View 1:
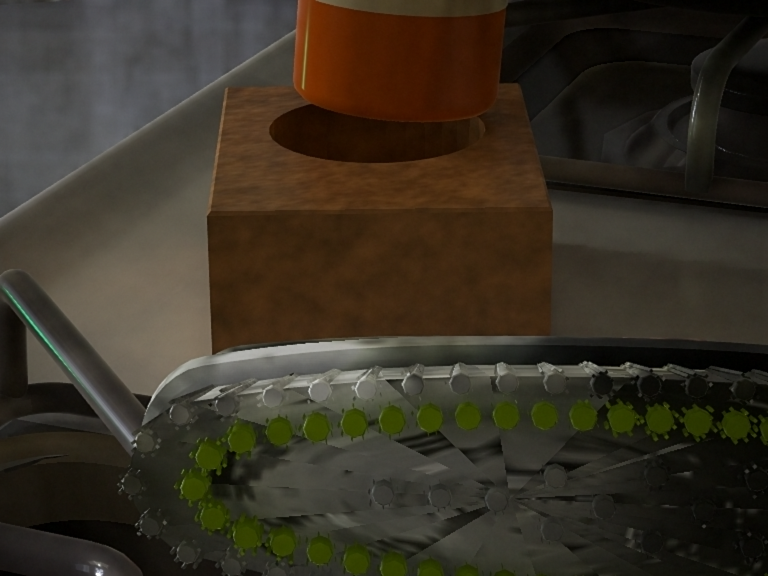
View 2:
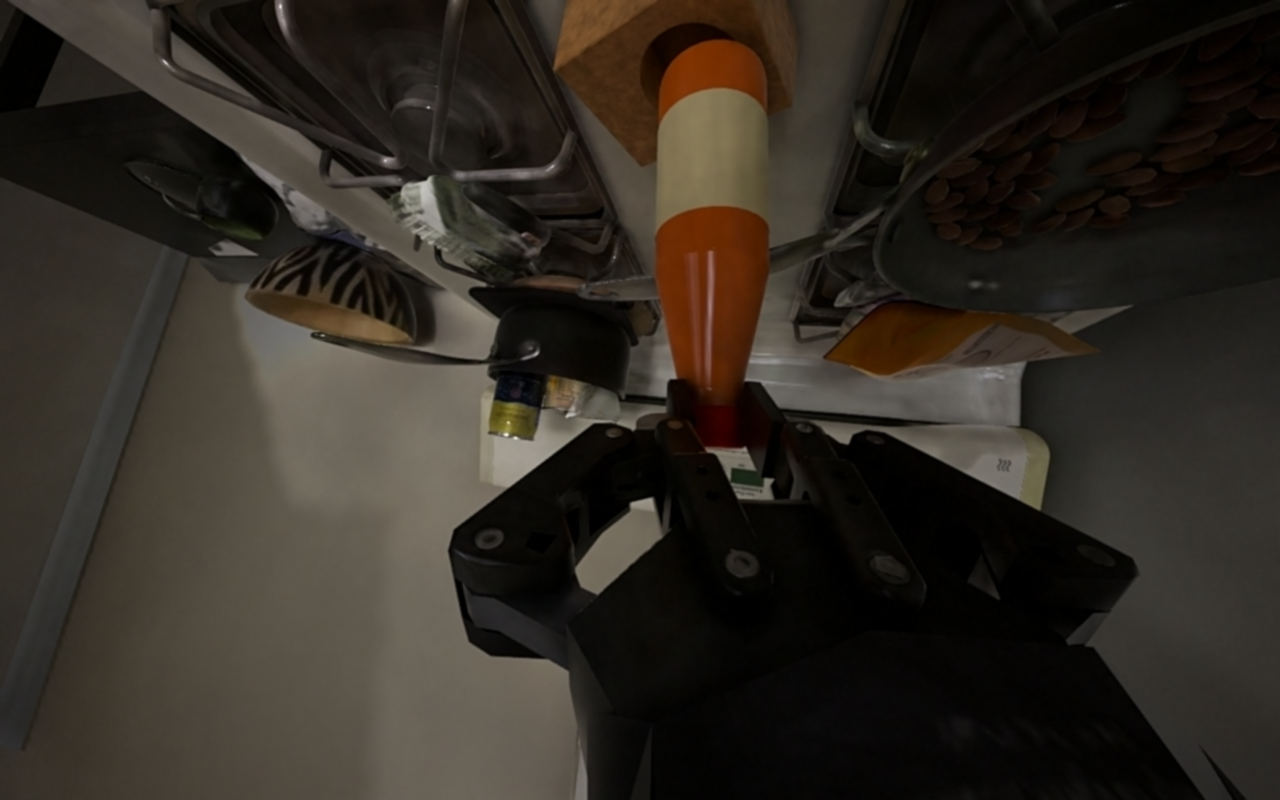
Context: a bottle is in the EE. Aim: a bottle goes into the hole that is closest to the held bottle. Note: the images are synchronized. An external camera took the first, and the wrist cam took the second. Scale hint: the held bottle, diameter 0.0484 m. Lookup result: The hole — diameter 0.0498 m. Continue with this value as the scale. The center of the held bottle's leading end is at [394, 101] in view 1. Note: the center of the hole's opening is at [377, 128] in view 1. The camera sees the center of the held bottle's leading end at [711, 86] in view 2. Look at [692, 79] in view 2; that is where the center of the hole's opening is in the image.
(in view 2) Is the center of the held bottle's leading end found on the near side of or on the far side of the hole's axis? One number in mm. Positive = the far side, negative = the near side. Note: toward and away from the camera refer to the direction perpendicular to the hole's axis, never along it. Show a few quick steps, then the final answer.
View 2: leading end at [711, 86], hole at [692, 79]
View 1: leading end at [394, 101], hole at [377, 128]
Let g be the gap along the axis, d the offset away from view 2's camera, and s the offset to the right in view 2
s ≈ 9.1 mm
In view 2 it looks 1.7 mm out along the axis: 0.68 g + 0.74 d - 0.02 s = 1.7
In view 1 it looks 6.3 mm out along the axis: 0.95 g - 0.17 d + 0.26 s = 6.3
Solving: g = 3.9 mm, d = -1.1 mm
Final answer: -1.1

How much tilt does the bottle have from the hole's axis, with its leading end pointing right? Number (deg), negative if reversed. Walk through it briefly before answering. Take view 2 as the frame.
Leading end at [711, 86]
50 mm back along its center line: [711, 186]
If it were straight, that would be at [699, 183]
The difference has a component of 12.2 px right
At about 2.28 px/mm, that's 12.2 / 2.28 = 5.4 mm
Its back end leans asin(5.4 / 50) = 6° that way, so its leading end points left
Final answer: -6

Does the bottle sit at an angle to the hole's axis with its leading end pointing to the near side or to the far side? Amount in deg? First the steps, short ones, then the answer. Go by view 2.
If it were straight, the bottle would be seen about 43° from end-on
It's seen about 45° from end-on
Its back end leans 45 - 43 = 2° to the far side, so its leading end points to the near side
Final answer: Near side, 2°

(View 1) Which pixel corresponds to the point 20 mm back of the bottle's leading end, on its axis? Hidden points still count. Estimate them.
[400, 16]

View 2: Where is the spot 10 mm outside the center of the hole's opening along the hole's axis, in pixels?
[690, 98]

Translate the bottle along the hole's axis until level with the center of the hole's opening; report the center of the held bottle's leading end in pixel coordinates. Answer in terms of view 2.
[712, 79]

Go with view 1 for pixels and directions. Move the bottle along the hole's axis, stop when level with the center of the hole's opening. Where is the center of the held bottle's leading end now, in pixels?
[394, 117]
